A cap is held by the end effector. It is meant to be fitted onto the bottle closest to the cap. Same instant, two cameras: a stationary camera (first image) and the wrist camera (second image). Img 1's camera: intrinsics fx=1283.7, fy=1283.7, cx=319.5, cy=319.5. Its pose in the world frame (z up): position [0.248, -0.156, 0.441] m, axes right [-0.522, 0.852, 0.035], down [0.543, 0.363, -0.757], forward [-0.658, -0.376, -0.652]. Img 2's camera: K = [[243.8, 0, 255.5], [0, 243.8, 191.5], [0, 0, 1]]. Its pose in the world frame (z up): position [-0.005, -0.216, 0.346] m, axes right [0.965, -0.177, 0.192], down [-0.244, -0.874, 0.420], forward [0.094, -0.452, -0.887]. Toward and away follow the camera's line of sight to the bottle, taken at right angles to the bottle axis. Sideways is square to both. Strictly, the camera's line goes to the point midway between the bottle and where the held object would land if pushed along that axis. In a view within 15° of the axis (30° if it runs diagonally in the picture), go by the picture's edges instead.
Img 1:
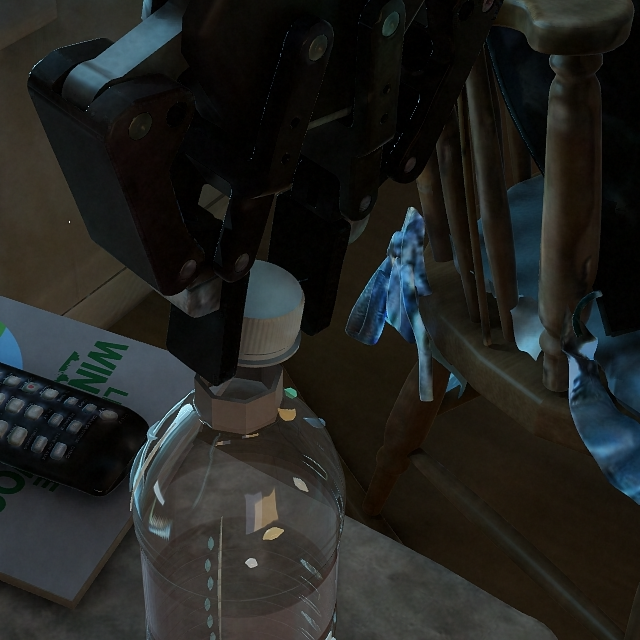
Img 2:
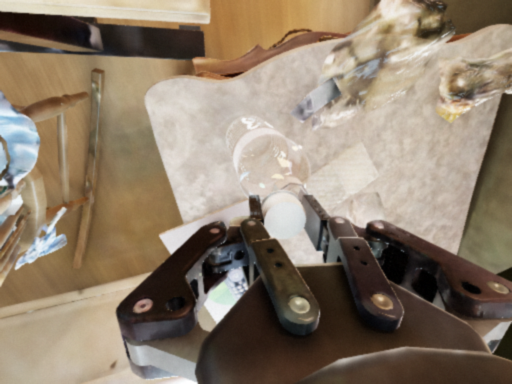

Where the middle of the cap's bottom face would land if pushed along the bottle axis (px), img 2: (278, 206)
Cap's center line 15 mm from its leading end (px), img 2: (284, 220)
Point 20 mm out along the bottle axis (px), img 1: (238, 317)
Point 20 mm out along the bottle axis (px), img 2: (302, 211)
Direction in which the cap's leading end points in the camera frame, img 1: [-0.16, 0.78, 0.61]
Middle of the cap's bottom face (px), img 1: (246, 332)
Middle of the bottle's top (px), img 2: (292, 197)
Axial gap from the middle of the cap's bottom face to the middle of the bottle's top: 5 mm
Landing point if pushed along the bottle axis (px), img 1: (246, 345)
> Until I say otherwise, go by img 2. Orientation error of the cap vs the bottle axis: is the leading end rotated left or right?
Right
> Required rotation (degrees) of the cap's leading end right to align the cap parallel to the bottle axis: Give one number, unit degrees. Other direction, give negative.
-4
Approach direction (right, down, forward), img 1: [-0.04, 0.76, 0.65]
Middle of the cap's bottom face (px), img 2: (280, 210)
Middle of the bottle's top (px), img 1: (238, 372)
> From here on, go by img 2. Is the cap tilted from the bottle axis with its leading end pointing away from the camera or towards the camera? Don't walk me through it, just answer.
Away
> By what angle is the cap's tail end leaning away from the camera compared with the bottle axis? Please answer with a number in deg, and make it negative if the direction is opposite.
-7
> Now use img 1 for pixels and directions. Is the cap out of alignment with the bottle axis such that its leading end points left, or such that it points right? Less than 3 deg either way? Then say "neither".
Left
